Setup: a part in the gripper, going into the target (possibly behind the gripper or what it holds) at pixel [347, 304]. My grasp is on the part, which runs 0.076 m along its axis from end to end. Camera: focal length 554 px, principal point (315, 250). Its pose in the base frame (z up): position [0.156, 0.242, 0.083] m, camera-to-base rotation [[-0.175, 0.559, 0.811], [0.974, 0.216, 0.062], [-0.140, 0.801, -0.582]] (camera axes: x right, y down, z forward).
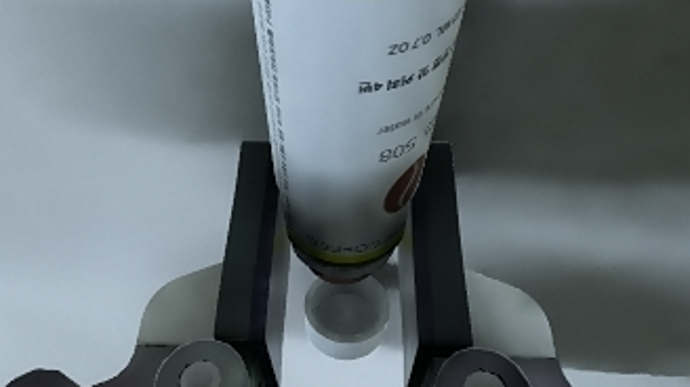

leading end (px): (342, 250)
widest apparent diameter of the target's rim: 72 px
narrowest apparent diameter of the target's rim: 61 px
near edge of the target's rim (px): (345, 336)
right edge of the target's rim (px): (383, 307)
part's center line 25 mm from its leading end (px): (346, 179)
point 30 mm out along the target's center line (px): (352, 230)
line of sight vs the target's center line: 31 deg
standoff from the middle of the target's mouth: 2.6 cm
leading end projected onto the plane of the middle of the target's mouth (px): (338, 312)
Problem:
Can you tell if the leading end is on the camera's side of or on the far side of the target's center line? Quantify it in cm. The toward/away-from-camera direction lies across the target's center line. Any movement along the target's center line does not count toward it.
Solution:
0.2 cm to the camera's side
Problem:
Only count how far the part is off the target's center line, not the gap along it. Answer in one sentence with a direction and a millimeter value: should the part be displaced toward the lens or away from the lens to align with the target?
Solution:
It should be displaced 2 mm away from the lens.
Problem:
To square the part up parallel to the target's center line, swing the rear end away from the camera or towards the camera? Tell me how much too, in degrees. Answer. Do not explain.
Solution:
7 deg away
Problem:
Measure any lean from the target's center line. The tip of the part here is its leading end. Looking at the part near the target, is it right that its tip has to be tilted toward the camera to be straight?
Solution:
Yes
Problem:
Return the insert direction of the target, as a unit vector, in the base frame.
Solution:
[0.98, 0.18, 0.00]
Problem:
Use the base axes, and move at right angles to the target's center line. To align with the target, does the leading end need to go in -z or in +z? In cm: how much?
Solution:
0.2 cm -z
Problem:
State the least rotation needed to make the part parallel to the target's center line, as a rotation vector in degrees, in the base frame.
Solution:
[1, -7, 1]
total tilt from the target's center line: 7 deg
